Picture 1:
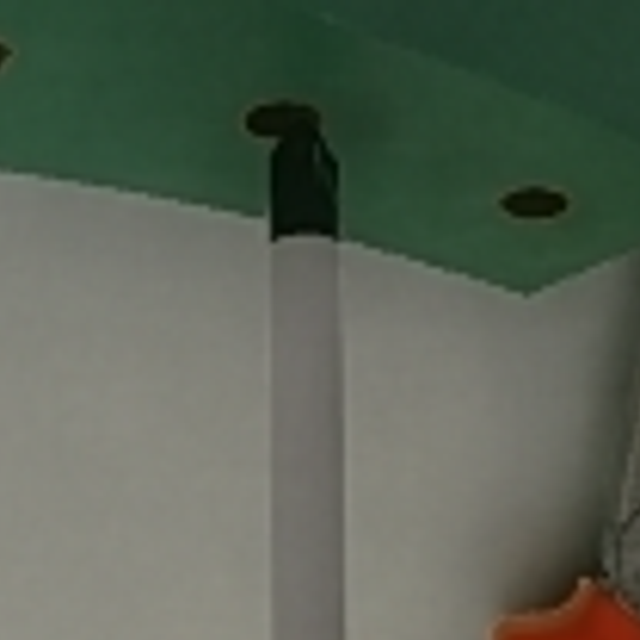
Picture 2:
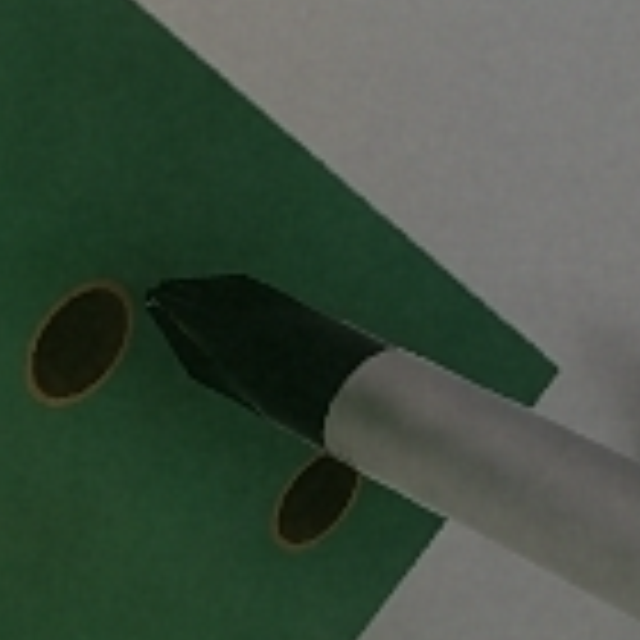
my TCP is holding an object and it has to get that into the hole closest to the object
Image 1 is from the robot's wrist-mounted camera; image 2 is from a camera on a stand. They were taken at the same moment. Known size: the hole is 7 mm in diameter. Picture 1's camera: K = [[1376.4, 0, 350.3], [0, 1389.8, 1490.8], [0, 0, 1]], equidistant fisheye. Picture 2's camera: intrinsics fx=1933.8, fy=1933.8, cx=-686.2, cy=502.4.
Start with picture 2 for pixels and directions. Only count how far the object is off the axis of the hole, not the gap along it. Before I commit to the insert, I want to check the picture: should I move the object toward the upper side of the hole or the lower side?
Move it toward the lower side in the picture.

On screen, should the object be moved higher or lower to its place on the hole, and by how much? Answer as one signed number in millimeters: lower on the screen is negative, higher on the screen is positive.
-4.3 mm

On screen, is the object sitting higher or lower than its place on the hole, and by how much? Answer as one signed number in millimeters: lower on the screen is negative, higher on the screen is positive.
+4.3 mm
